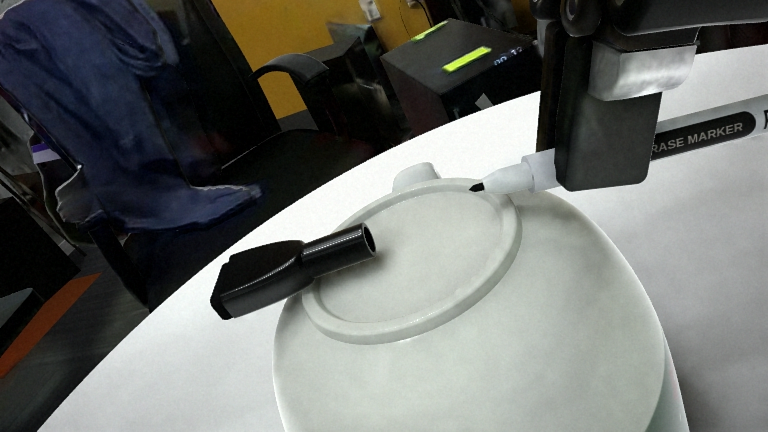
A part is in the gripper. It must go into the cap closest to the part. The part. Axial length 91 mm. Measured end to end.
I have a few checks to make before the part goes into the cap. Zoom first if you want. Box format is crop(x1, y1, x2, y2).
crop(310, 0, 610, 300)
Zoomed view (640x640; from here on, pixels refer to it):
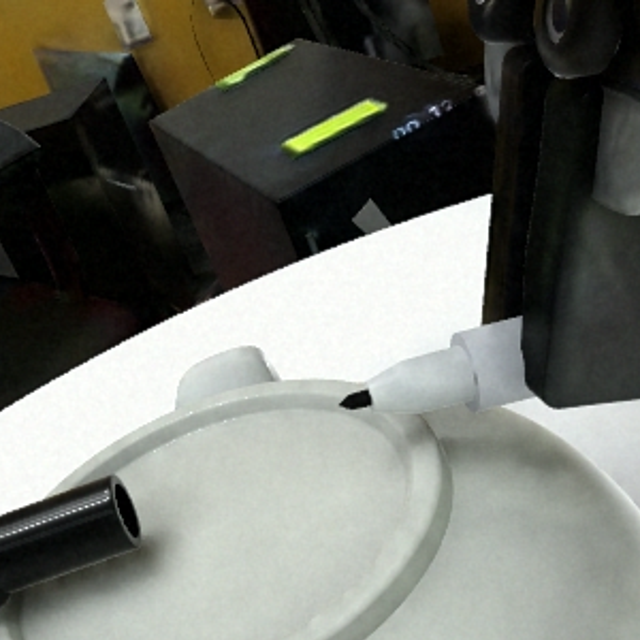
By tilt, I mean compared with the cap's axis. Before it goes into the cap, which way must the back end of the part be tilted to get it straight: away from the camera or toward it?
The back end must be tilted 12° toward the camera.
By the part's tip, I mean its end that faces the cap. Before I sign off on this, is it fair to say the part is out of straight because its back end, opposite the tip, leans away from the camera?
Yes
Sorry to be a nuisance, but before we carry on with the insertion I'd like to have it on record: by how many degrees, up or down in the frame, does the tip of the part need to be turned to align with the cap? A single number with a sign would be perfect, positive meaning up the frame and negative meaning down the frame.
-6°
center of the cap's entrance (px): (126, 510)
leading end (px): (337, 405)
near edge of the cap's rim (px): (119, 513)
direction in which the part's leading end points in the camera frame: [-0.97, 0.25, 0.00]
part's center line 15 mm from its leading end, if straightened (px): (457, 362)
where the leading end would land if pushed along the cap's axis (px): (116, 486)
